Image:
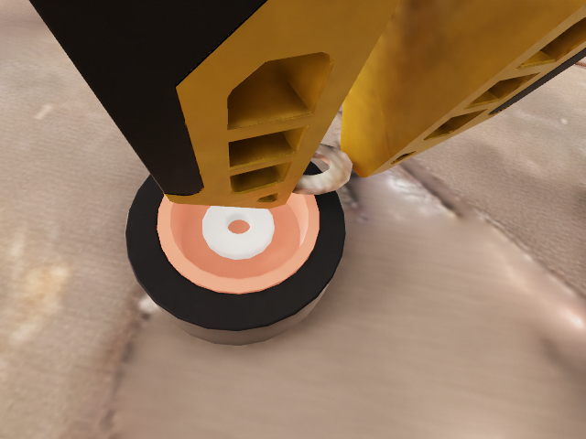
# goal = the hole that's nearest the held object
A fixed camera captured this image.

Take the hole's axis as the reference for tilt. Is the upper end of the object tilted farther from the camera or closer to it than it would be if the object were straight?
farther
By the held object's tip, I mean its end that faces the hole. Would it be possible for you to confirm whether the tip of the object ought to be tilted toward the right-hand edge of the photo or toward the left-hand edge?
It ought to be tilted toward the left-hand edge.
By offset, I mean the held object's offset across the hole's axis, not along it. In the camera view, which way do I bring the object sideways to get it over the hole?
To the left
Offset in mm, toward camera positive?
-10.2 mm
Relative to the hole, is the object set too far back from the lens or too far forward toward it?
Too far back from the lens, 10.2 mm.
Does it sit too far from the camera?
Yes.
